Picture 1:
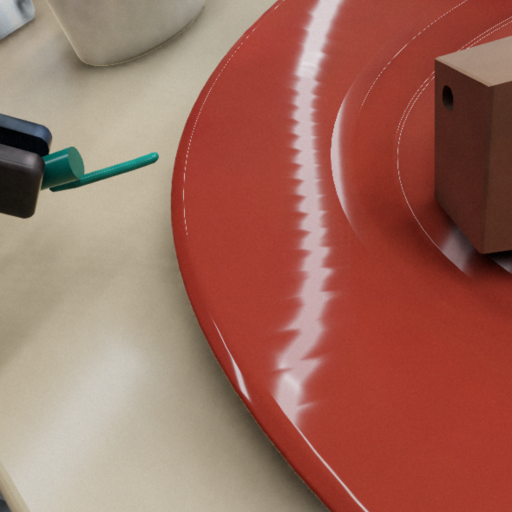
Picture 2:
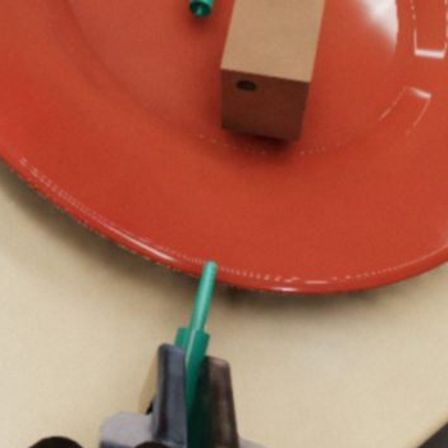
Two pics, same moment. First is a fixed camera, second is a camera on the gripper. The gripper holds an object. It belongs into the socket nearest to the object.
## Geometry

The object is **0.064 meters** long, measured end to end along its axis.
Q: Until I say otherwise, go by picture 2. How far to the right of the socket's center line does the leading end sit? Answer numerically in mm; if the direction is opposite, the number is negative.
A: +0.5
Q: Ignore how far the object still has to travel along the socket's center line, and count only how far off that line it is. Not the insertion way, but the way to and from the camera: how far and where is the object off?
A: 4.8 mm too close to the camera
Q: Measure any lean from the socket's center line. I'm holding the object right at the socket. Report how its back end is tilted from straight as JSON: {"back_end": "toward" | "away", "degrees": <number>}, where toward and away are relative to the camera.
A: {"back_end": "away", "degrees": 2}
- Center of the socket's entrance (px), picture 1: (447, 98)
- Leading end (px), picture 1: (158, 156)
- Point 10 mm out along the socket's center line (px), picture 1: (394, 111)
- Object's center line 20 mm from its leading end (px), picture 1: (92, 176)
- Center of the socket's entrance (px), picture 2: (246, 85)
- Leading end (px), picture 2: (211, 262)
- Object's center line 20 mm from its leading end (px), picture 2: (196, 327)
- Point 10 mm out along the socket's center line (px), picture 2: (241, 111)
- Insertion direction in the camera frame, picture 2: [0.18, -0.93, 0.30]
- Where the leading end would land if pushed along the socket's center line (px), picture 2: (249, 77)
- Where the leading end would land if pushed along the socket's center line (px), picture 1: (449, 76)
